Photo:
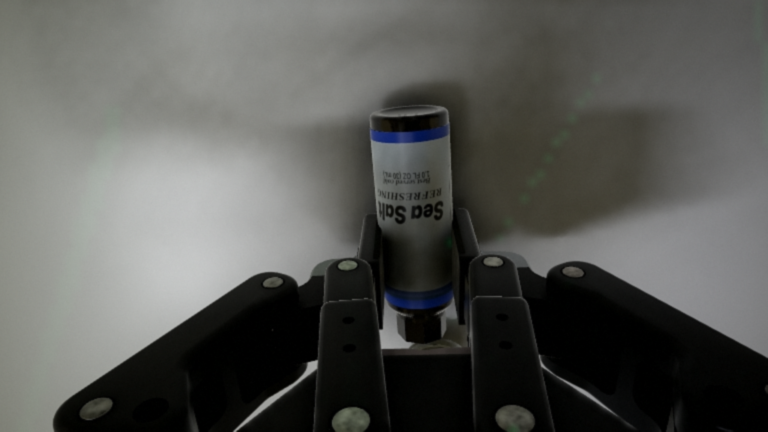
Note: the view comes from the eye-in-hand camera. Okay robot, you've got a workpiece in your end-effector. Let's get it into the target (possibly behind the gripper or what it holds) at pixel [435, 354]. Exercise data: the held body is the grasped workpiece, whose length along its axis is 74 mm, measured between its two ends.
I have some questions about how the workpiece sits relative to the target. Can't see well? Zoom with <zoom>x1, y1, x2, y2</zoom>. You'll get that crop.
<zoom>290, 182, 540, 432</zoom>
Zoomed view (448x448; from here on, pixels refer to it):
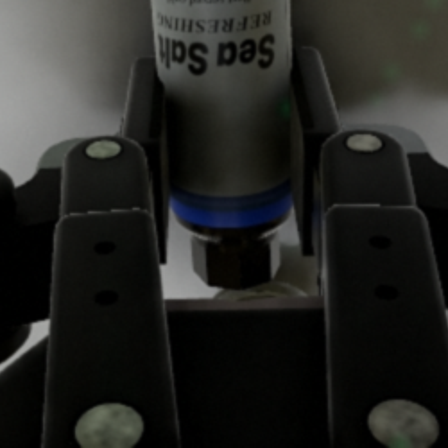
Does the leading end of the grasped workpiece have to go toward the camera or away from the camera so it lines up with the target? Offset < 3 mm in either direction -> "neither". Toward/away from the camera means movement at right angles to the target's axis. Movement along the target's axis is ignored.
neither
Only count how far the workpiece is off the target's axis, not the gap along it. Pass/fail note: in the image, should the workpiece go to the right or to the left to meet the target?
To the right
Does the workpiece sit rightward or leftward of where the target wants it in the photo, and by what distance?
Leftward, 4.1 mm
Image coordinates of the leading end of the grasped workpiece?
(236, 266)
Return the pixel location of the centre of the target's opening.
(260, 308)
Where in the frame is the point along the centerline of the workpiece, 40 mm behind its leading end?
(224, 68)
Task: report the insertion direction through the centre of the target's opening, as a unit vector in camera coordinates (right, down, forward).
[0.07, 0.94, 0.32]
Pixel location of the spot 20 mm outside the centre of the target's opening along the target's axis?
(255, 214)
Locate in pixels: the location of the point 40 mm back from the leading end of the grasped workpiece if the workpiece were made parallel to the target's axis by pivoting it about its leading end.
(225, 68)
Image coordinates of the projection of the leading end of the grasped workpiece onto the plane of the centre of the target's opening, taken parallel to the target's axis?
(238, 303)
